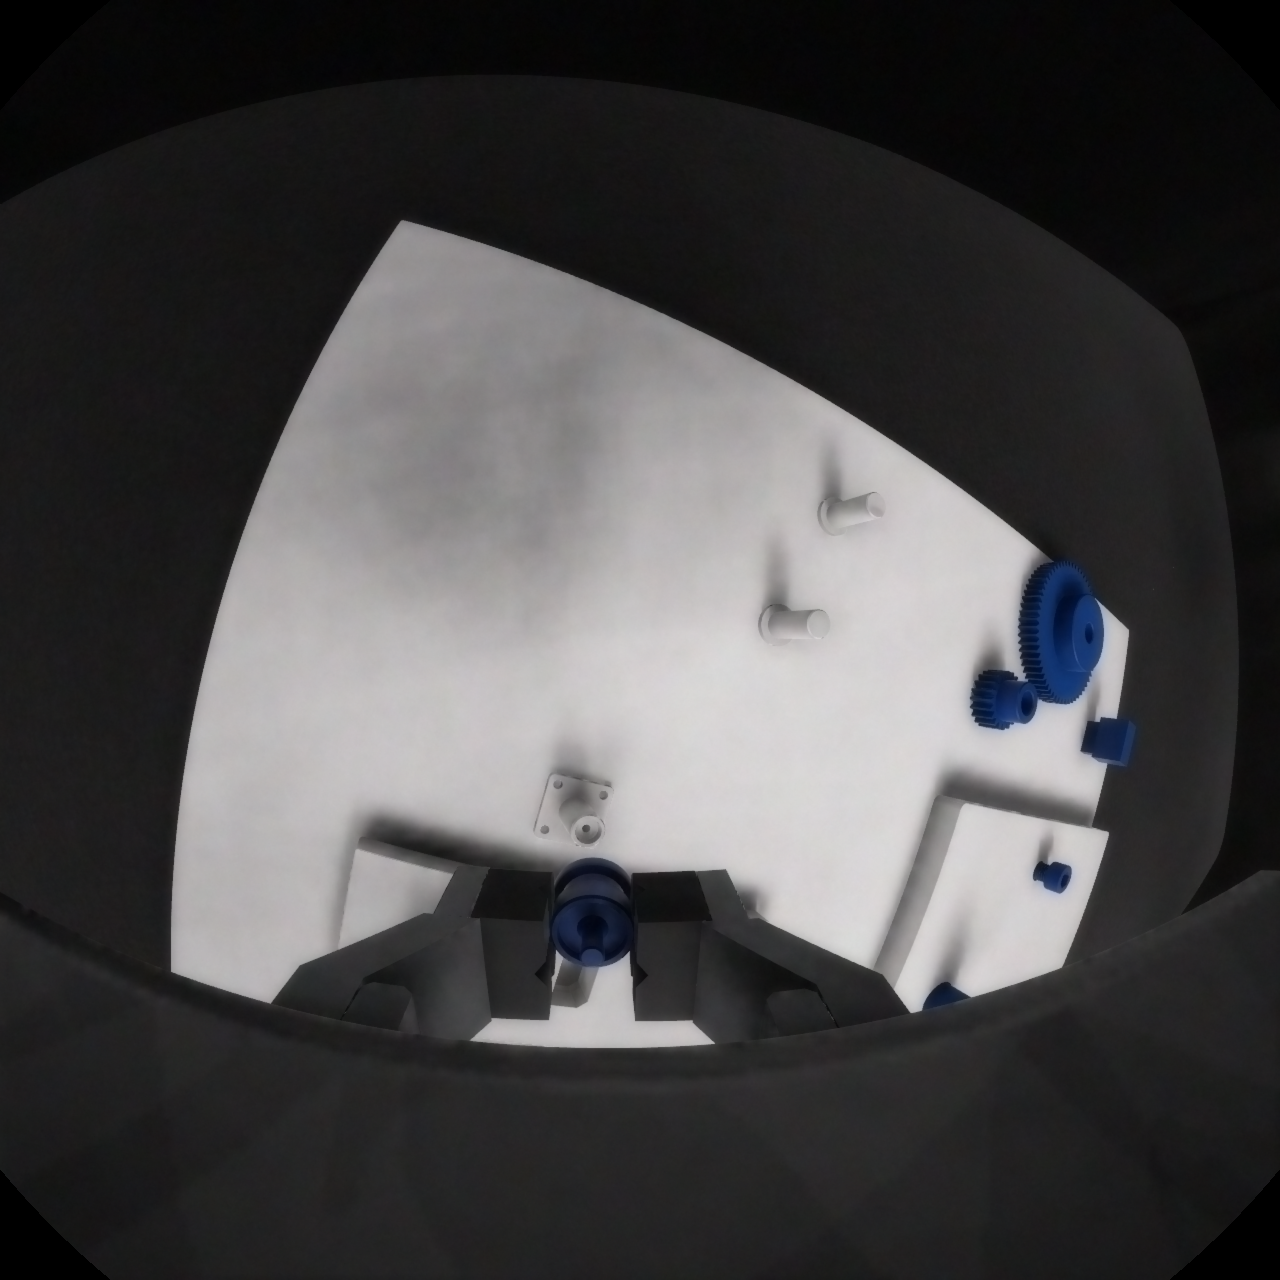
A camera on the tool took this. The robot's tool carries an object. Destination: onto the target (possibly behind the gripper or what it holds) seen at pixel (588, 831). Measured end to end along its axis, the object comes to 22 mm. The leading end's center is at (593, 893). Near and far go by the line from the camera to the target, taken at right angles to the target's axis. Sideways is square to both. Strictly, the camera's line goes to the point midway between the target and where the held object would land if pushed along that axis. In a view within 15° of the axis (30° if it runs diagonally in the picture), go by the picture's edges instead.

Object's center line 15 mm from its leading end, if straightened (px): (618, 932)
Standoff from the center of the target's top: 32.9 mm
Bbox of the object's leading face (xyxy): [553, 856, 633, 927]

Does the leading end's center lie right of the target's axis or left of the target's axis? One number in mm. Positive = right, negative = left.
-6.1
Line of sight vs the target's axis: 24°
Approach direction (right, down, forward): [-0.32, -0.01, 0.95]
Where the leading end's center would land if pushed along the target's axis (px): (557, 832)

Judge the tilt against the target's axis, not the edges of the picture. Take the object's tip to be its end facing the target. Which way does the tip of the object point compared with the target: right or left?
Right

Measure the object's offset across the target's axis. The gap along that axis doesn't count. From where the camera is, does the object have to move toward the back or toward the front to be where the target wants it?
back

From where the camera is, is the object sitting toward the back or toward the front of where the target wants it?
front
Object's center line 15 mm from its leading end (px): (592, 933)
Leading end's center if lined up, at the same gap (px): (633, 889)
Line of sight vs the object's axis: 25°

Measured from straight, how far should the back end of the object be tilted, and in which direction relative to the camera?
9°, away from the camera

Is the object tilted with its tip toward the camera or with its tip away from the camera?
It's tilted 9° with its tip away from the camera.
